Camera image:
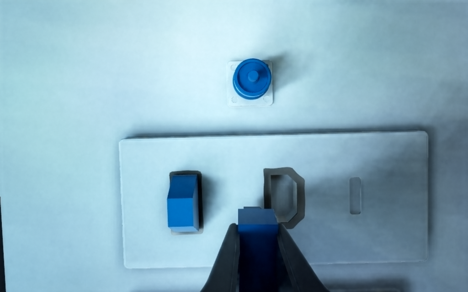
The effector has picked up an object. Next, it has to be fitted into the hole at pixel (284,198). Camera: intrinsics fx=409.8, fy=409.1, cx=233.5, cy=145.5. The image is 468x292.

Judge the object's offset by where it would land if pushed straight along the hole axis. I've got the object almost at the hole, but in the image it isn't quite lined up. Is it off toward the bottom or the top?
bottom
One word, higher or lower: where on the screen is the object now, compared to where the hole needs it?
lower
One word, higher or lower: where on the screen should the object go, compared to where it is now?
higher
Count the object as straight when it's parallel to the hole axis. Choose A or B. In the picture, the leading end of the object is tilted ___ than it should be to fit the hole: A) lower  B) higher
B
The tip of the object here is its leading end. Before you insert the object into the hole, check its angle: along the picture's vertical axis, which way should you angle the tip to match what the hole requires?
Down
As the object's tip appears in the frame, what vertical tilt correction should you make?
Tip tilted down
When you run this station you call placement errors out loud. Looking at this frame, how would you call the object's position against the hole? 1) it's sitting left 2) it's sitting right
1
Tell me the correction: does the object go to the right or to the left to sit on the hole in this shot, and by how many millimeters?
To the right, 11.7 millimeters
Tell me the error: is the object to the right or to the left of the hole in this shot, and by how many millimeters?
To the left, 11.7 millimeters
